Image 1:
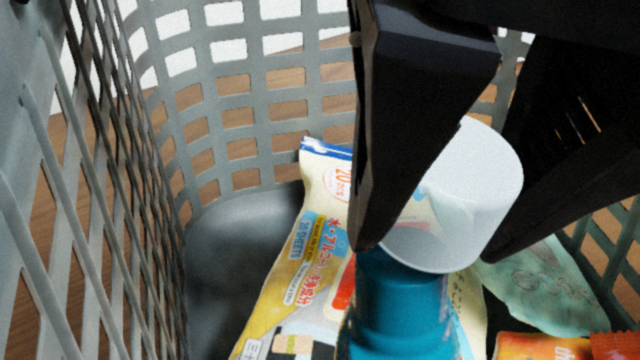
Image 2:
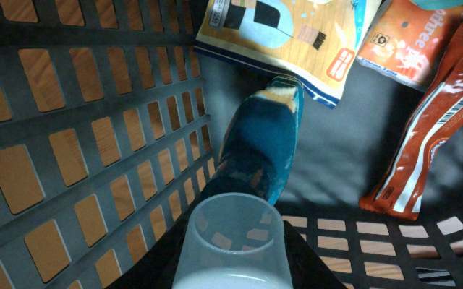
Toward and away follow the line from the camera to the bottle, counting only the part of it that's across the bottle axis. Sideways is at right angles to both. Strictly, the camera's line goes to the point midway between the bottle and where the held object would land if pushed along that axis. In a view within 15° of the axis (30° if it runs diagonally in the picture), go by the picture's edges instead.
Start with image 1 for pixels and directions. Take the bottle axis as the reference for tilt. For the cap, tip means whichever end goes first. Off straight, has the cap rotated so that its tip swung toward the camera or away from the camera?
Away from the camera
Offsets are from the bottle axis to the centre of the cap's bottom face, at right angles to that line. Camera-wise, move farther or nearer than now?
Nearer
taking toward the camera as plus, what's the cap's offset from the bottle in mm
-1.0 mm
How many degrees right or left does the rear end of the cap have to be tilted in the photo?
16° left.
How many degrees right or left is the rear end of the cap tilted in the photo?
16° right.
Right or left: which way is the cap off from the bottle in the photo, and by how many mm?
Right, 5.1 mm
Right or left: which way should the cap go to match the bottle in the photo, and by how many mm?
Left, 5.1 mm
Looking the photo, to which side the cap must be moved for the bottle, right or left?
Left
